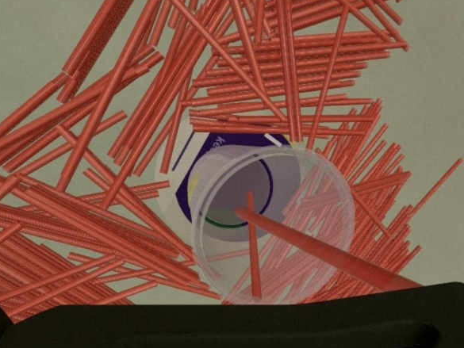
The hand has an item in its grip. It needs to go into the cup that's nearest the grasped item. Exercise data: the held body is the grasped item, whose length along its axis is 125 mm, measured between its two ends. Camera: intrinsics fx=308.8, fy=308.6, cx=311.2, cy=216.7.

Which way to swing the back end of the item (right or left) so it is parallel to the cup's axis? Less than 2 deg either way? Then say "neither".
Left
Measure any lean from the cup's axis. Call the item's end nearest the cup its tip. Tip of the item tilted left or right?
Left
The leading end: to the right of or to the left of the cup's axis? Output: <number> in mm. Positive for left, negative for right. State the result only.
22.9
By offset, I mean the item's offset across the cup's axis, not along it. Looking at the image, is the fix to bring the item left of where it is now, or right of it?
The fix is to bring it right.
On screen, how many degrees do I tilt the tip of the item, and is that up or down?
3°, up
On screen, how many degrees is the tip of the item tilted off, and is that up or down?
3°, down
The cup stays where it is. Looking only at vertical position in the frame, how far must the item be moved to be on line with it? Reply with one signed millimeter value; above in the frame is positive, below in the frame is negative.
-16.1 mm
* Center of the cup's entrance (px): (283,233)
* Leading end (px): (240,211)
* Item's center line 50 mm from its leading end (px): (293,236)
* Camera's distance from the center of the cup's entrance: 16.8 cm
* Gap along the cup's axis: 2.6 mm
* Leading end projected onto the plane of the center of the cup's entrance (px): (239,210)
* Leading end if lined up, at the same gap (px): (285,234)
